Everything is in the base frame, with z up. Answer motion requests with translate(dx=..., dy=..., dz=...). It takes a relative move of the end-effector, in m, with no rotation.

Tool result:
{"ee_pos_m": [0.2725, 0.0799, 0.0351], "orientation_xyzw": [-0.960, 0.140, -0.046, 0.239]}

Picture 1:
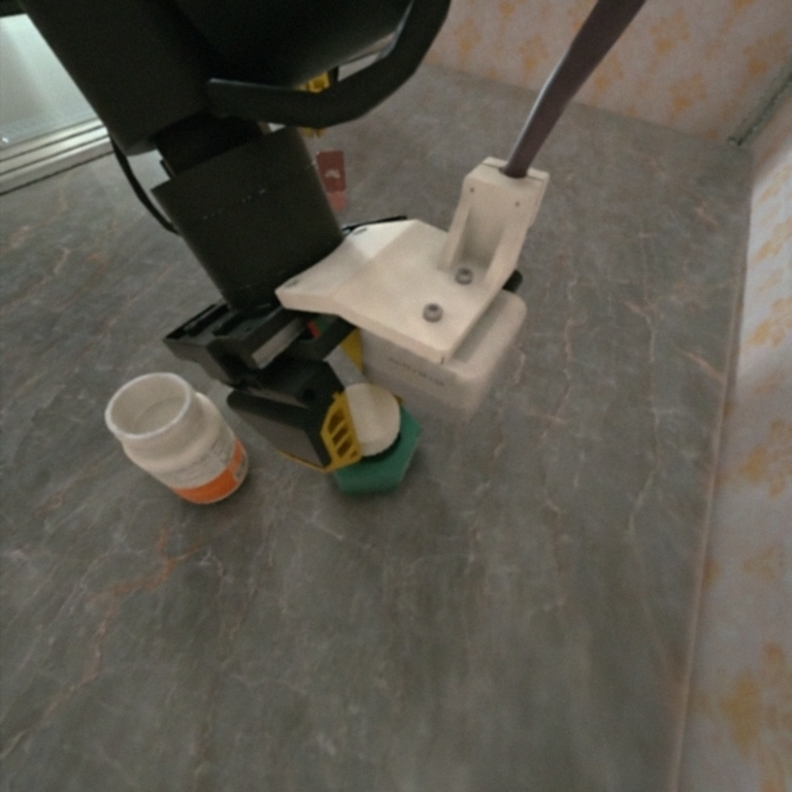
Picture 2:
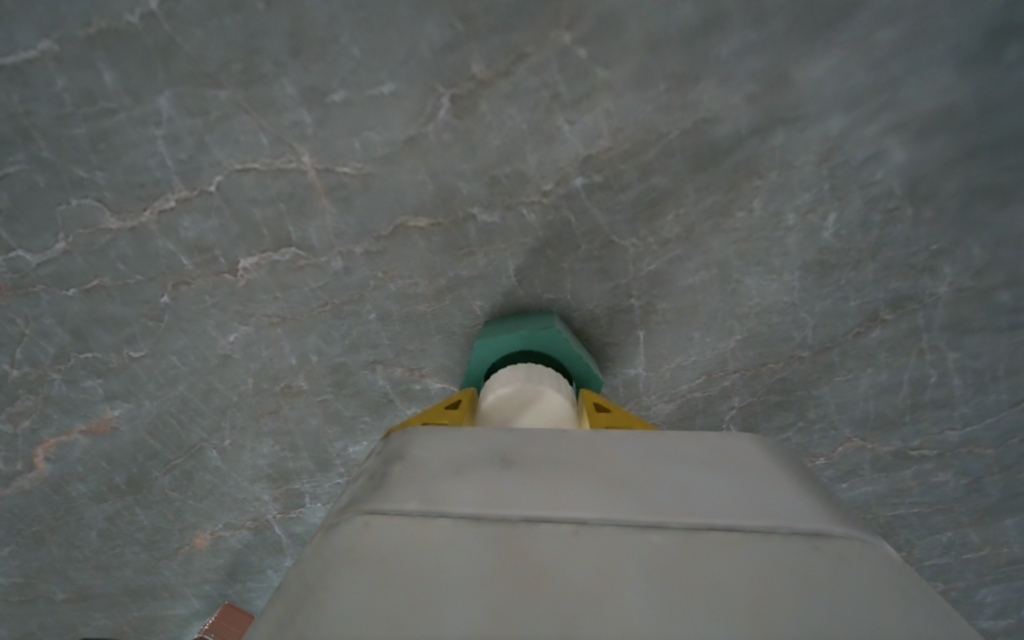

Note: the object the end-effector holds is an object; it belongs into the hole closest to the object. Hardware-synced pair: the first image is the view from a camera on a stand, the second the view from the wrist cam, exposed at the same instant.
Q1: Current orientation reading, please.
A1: [-0.960, 0.140, -0.046, 0.239]

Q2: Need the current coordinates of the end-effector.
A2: [0.2725, 0.0799, 0.0351]

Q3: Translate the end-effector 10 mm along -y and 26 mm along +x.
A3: translate(dx=0.0260, dy=-0.0100, dz=0.0000)

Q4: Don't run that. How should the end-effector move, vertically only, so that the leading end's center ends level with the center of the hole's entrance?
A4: translate(dx=0.0000, dy=0.0000, dz=-0.0068)
